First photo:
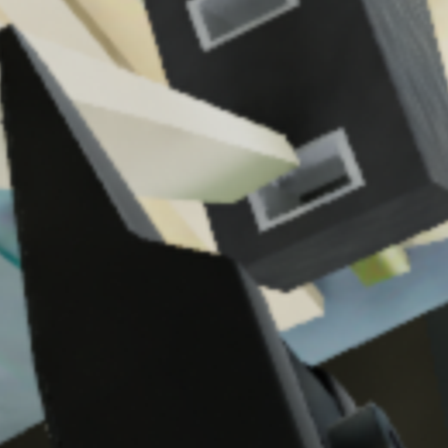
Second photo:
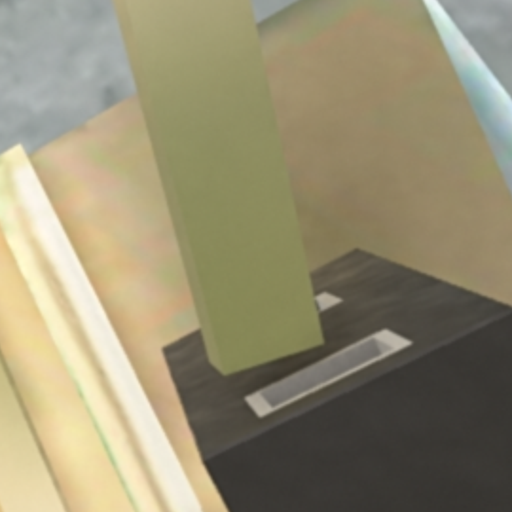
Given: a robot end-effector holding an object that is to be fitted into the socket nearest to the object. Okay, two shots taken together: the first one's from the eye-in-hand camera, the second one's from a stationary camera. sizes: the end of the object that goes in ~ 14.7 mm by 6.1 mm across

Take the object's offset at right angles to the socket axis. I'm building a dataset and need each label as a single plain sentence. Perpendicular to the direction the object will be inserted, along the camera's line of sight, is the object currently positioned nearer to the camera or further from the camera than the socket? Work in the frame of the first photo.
It is positioned further from the camera.
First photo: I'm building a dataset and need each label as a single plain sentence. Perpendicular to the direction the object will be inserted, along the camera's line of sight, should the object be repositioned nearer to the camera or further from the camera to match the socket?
It should be repositioned nearer to the camera.
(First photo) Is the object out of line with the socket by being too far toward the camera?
No
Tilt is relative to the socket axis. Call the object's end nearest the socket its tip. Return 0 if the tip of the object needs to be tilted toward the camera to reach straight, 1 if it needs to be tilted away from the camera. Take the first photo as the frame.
0
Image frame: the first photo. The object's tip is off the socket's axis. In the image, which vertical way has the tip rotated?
Up
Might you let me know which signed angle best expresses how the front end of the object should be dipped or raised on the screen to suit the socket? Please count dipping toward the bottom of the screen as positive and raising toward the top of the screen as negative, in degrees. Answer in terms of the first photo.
+2°
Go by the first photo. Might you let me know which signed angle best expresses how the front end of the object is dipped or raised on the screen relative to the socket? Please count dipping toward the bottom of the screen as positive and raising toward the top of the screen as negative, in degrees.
-2°
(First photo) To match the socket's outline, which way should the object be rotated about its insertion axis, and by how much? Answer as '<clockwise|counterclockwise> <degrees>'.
clockwise 7
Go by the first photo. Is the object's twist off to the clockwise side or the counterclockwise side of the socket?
counterclockwise
